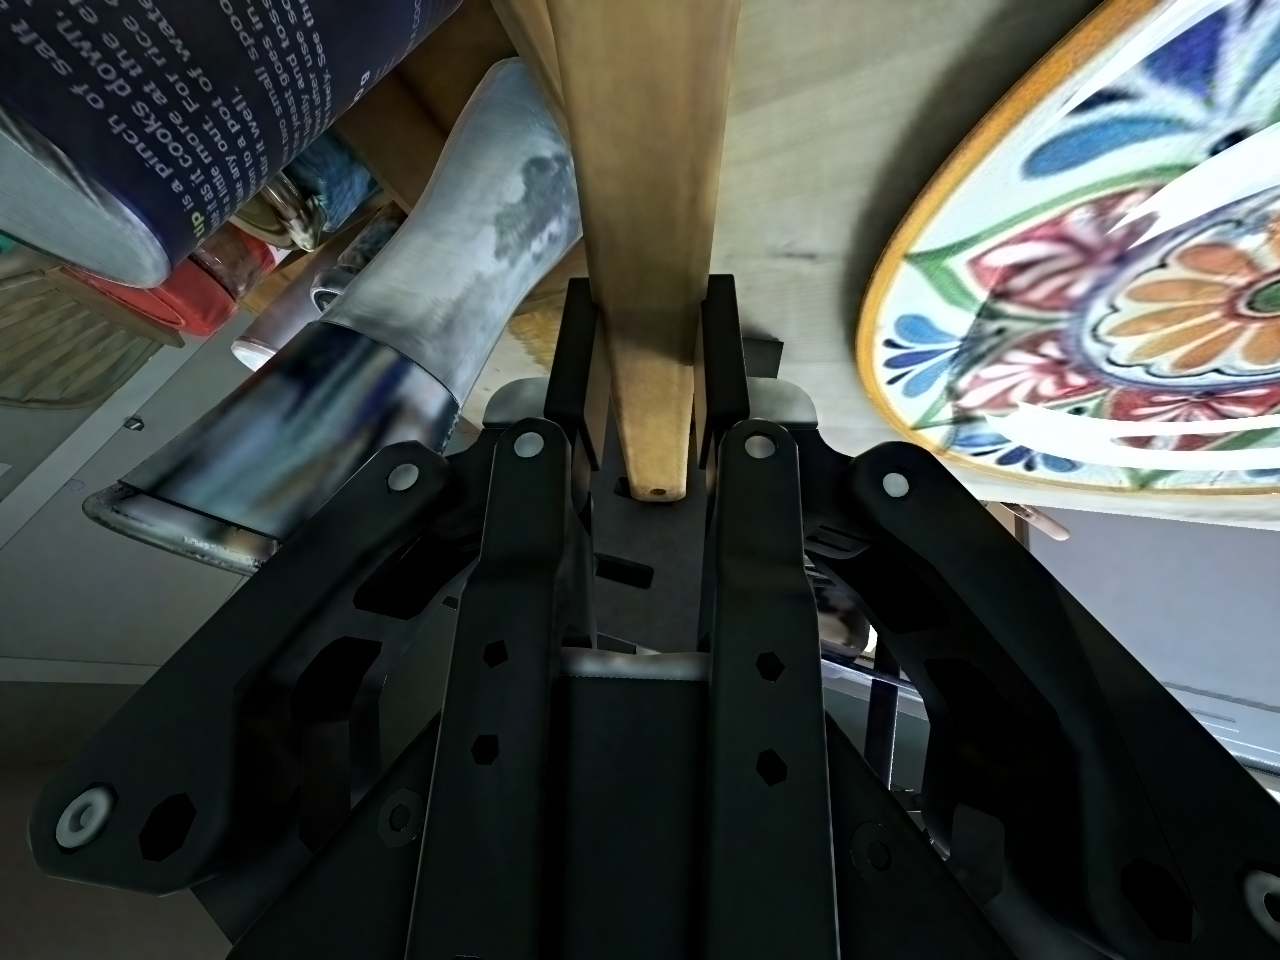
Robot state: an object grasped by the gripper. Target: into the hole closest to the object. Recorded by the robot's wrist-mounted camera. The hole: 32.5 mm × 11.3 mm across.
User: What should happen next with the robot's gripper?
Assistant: Tilt the object's back end 4 degrees left and 5 degrees away from the camera, pivoting on its leading end. Turn it 16 degrees clockwise, as seen from its back end. Move the object 6 mm left and 6 mm away from the camera. Then push it straight in.
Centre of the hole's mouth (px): (644, 491)
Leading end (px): (658, 496)
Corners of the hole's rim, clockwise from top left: (618, 475), (677, 488), (671, 507), (612, 494)
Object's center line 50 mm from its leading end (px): (657, 455)
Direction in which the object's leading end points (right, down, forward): [0.05, 0.37, 0.93]
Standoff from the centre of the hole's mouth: 2 mm
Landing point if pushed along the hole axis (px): (658, 498)
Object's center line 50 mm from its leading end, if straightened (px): (646, 448)
